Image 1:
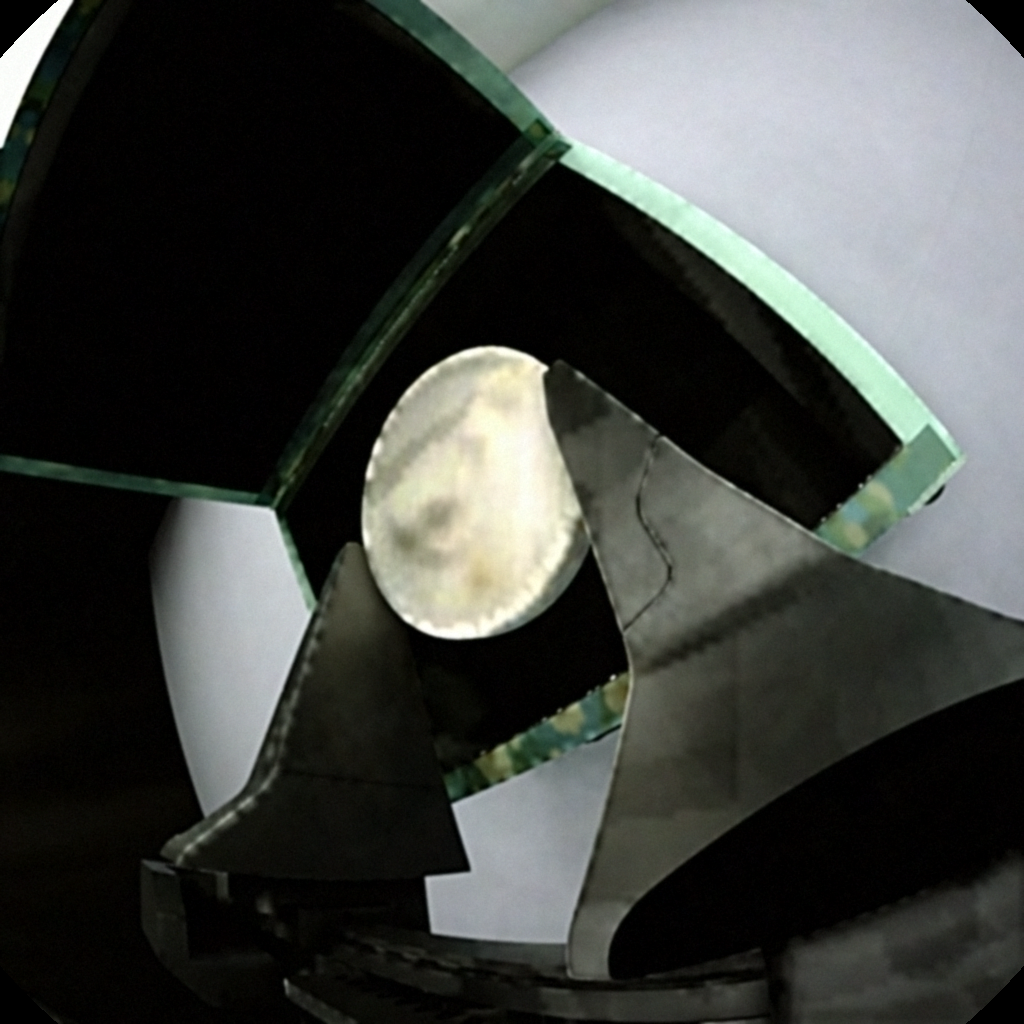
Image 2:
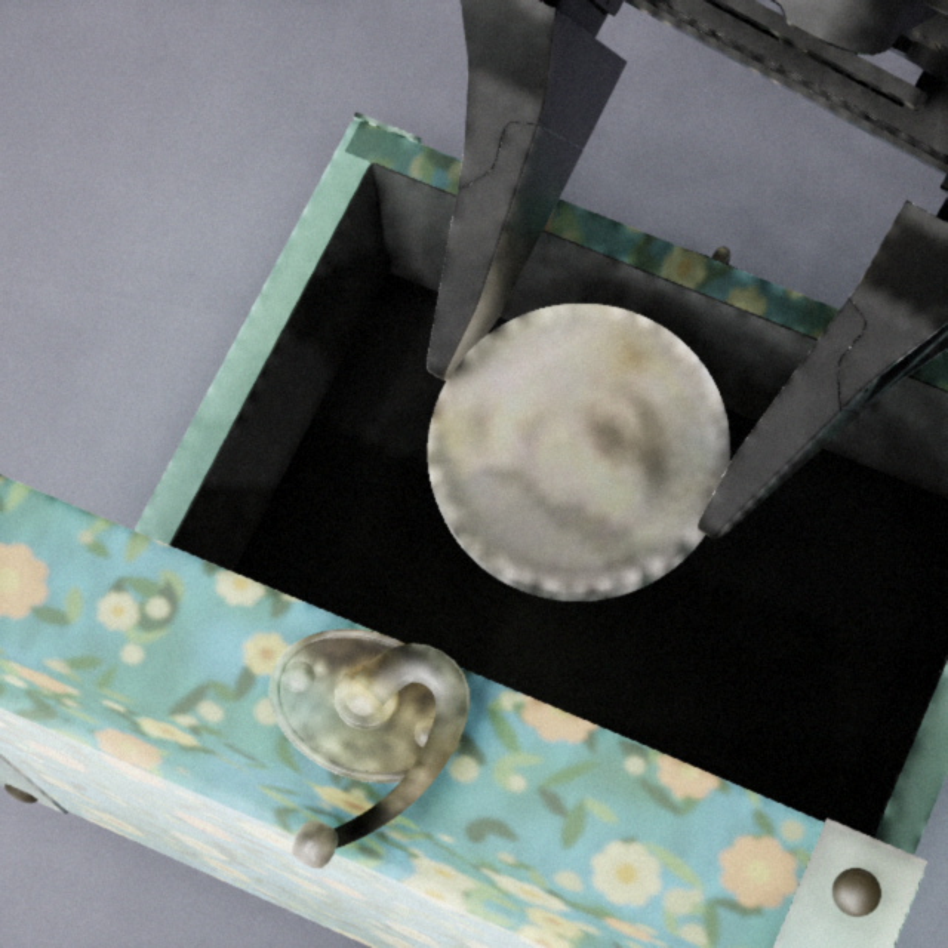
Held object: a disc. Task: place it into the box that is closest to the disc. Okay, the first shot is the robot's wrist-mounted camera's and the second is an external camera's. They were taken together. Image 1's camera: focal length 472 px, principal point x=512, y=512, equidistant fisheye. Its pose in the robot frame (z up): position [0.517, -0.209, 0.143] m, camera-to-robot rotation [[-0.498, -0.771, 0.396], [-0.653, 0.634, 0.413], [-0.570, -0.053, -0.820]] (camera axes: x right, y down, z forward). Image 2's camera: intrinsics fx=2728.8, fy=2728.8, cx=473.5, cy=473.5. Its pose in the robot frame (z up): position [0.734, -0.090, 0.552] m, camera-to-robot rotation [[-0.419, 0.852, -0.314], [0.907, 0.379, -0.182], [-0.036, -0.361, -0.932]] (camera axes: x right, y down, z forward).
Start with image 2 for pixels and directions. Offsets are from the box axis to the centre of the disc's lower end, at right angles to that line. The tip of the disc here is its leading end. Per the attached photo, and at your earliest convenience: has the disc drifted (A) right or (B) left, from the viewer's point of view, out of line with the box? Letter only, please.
B

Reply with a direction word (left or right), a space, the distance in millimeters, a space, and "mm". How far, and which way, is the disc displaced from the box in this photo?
left 2.4 mm

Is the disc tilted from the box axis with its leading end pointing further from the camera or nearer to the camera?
further

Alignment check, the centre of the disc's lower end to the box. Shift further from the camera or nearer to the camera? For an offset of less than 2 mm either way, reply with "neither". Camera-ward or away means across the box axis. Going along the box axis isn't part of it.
nearer

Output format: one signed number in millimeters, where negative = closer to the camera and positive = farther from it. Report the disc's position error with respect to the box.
9.0

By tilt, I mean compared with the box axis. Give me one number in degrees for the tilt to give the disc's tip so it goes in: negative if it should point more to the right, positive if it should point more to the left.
+3.7°

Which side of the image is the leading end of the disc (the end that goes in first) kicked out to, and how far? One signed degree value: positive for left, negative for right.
-3.7°
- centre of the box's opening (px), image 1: x=470, y=489
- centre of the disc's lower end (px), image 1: x=478, y=493
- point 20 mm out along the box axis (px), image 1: x=406, y=480
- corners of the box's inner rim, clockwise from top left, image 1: x=557, y=161, x=904, y=445, x=405, y=792, x=285, y=513
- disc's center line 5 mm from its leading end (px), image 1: x=461, y=489
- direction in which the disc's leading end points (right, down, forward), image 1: [0.60, 0.15, 0.78]
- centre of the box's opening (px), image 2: x=592, y=517
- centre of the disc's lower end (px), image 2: x=580, y=458
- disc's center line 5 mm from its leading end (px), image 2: x=578, y=450
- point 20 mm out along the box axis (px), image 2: x=593, y=480
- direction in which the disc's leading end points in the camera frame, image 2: [0.10, 0.28, 0.95]
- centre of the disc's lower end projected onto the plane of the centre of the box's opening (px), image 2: x=580, y=474
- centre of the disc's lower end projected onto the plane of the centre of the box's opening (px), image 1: x=502, y=497

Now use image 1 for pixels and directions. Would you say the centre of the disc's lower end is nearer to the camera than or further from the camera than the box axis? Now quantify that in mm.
nearer, 9.2 mm

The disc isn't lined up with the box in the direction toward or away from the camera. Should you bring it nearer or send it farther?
Farther
